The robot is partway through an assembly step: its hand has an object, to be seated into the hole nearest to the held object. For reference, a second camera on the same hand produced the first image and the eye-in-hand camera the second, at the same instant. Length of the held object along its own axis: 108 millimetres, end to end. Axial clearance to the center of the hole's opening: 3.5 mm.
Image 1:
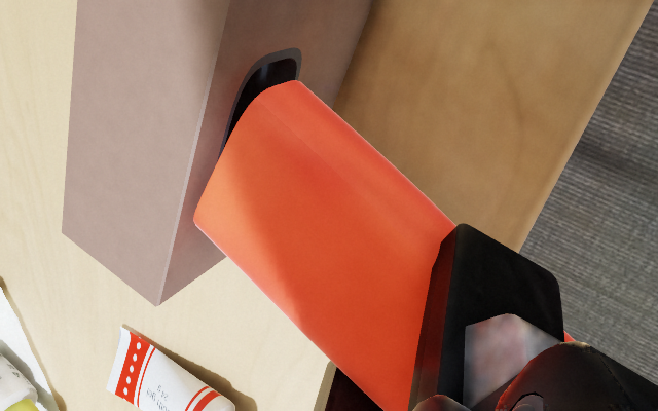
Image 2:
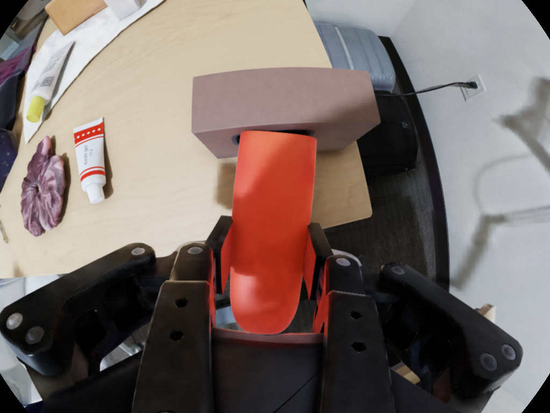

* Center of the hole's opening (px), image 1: x=252, y=143
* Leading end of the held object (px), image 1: x=243, y=155
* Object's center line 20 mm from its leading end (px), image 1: x=309, y=217
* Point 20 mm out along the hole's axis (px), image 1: x=321, y=188
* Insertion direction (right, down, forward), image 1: [-0.81, -0.53, 0.24]
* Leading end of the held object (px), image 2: x=278, y=138
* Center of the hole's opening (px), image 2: x=273, y=137
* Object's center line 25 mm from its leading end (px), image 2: x=274, y=183
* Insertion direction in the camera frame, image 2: [-0.09, -1.00, 0.00]
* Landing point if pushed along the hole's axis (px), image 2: x=277, y=132
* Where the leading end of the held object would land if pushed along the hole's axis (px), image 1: x=231, y=147

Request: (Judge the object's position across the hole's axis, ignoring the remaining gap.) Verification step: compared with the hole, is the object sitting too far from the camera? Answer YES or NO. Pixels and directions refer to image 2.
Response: NO

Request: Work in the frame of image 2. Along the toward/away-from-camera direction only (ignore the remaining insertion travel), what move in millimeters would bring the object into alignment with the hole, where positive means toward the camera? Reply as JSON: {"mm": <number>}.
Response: {"mm": -8}

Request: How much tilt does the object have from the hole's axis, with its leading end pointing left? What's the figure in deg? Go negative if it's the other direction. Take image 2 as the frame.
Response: -10

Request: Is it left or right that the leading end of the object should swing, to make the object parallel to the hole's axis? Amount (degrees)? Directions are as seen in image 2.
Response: Left, 10°

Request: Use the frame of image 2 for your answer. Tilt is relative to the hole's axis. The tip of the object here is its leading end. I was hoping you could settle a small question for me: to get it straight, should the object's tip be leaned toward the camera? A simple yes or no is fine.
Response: Yes

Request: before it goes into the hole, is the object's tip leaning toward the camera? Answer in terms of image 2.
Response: no

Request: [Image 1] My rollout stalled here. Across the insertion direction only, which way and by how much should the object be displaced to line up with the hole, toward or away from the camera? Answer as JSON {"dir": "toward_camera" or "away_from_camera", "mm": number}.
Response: {"dir": "away_from_camera", "mm": 8}

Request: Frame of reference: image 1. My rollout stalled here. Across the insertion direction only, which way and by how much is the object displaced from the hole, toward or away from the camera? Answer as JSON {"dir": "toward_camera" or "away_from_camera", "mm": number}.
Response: {"dir": "toward_camera", "mm": 8}
